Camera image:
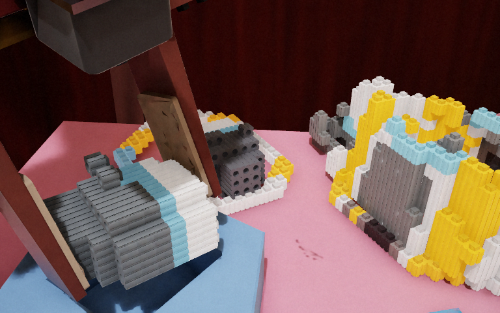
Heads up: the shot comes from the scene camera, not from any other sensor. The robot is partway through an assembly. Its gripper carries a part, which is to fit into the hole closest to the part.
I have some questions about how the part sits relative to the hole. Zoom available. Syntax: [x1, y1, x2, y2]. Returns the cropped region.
[10, 23, 300, 313]
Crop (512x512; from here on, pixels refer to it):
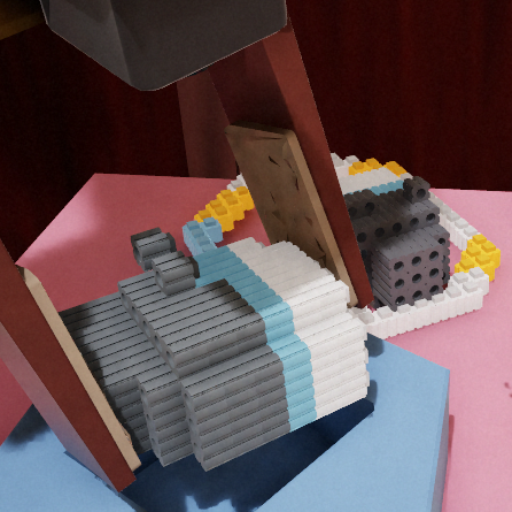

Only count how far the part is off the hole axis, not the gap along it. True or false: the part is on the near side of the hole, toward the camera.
False

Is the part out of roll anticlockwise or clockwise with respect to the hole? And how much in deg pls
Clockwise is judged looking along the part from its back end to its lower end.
clockwise, 18°

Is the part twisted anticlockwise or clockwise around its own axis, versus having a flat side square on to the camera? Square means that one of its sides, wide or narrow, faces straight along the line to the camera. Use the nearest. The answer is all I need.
anticlockwise

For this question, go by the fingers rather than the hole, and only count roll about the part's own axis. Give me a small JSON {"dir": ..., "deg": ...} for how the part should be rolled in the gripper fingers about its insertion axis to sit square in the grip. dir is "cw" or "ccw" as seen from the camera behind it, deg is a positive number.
{"dir": "ccw", "deg": 11}

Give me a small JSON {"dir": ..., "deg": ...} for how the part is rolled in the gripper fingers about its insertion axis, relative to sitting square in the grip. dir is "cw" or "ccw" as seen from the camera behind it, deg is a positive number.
{"dir": "cw", "deg": 11}

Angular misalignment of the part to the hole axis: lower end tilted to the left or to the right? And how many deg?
right, 1°

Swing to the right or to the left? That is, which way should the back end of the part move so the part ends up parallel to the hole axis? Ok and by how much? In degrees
right, 1°
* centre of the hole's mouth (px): (226, 428)
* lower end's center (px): (222, 388)
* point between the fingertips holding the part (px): (225, 366)
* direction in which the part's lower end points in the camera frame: [0.02, 0.86, 0.50]
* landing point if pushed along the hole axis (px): (226, 422)
